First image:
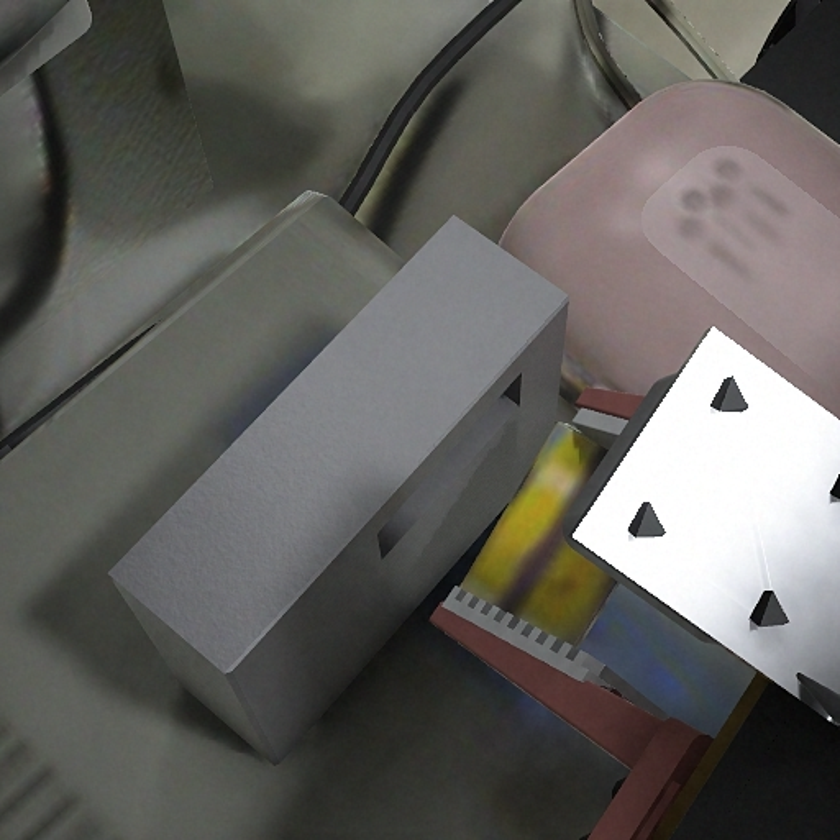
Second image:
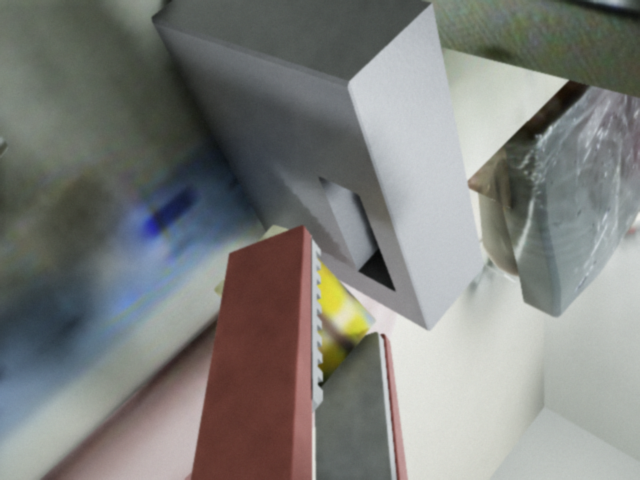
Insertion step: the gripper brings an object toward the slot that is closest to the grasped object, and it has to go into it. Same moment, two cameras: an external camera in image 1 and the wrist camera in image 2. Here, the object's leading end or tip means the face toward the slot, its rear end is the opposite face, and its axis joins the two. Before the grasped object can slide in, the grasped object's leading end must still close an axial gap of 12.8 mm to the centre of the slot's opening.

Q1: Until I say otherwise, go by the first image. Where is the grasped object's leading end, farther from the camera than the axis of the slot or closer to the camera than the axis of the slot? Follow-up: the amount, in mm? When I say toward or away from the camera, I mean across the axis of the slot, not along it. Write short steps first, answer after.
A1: The first image: leading end at (510, 508), slot at (451, 466)
The second image: leading end at (327, 273), slot at (359, 237)
Let g be the gap along the axis, d the offset away from the first image's camera, and s the offset downward in the first image
s ≈ -0.4 mm
In the first image it looks 12.4 mm out along the axis: 0.97 g + 0.26 d = 12.4
In the second image it looks 0.2 mm across the axis (right is positive): -0.57 d - 0.82 s = 0.2
Solving: g = 12.7 mm, d = 0.2 mm
Answer: Farther, 0.2 mm
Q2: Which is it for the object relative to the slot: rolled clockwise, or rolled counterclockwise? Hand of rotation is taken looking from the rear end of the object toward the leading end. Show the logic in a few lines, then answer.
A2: Across its leading end, its midline runs from (459, 594) to (561, 421)
Matched to the slot, that would run from (455, 589) to (562, 430)
So it's rolled about 24° counterclockwise
Answer: Counterclockwise
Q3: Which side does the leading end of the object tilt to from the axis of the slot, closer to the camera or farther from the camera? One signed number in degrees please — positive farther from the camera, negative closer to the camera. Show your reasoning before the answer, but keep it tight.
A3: If it were straight, the object would be seen about 78° from end-on
It's seen about 82° from end-on
Its rear end leans 82 - 78 = 4° farther from the camera, so its leading end points closer to the camera
Answer: -4
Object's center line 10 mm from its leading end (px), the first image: (560, 538)
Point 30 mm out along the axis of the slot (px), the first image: (588, 570)
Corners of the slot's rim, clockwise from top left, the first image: (521, 371), (519, 406), (381, 560), (376, 532)
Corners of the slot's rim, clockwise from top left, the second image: (317, 175), (360, 195), (396, 292), (357, 271)
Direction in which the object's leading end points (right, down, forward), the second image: [0.64, -0.73, 0.22]
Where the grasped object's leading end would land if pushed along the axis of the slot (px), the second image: (359, 238)
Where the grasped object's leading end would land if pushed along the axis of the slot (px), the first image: (453, 464)
